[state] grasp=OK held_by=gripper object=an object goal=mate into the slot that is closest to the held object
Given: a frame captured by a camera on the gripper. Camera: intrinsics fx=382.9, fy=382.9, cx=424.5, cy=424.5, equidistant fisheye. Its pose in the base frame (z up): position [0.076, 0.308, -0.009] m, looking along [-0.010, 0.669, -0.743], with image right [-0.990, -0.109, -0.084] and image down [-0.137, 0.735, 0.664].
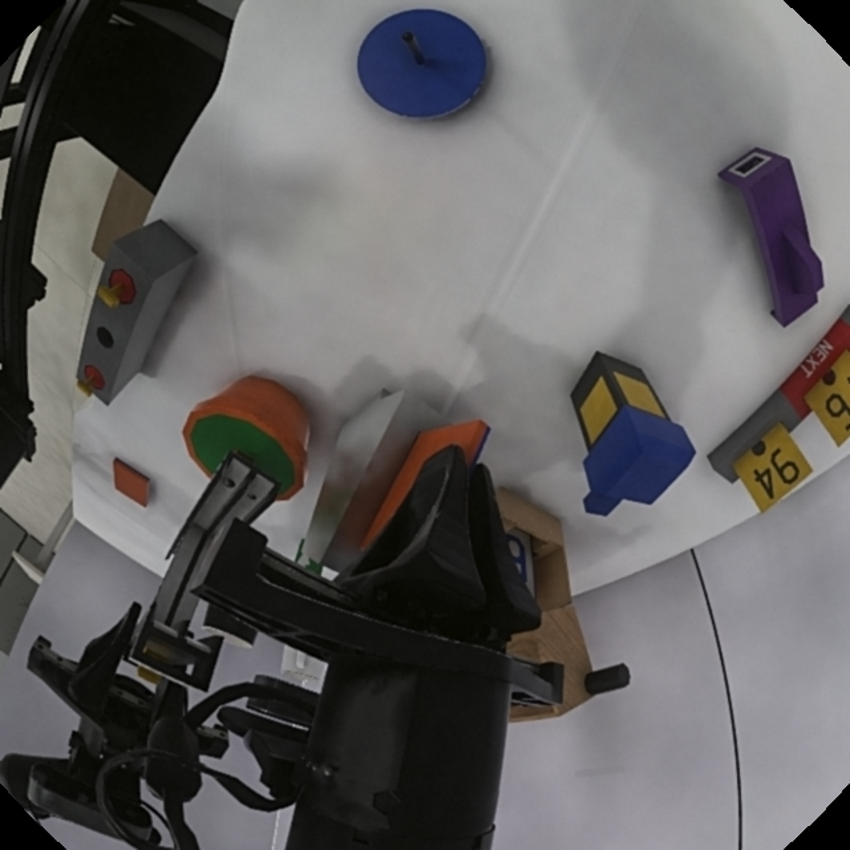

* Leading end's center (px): [396, 491]
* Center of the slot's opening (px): [395, 497]
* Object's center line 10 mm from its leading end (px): [406, 491]
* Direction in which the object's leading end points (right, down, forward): [-0.55, 0.14, 0.83]
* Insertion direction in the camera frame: [-0.55, 0.13, 0.83]
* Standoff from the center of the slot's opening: 0.3 mm
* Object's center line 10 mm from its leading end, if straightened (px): [406, 491]
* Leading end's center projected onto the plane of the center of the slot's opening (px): [396, 491]
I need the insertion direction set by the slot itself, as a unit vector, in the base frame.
[0.51, 0.71, -0.48]
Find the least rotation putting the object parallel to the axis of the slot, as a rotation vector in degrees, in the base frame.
[-1, 0, 0]
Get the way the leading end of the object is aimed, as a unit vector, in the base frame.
[0.51, 0.71, -0.48]
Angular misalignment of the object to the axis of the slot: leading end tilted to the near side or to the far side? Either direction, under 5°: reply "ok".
ok
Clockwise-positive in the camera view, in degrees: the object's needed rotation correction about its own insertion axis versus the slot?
-2°
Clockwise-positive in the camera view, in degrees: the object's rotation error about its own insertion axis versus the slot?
2°
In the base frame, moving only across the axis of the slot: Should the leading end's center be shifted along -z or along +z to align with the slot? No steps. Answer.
+z
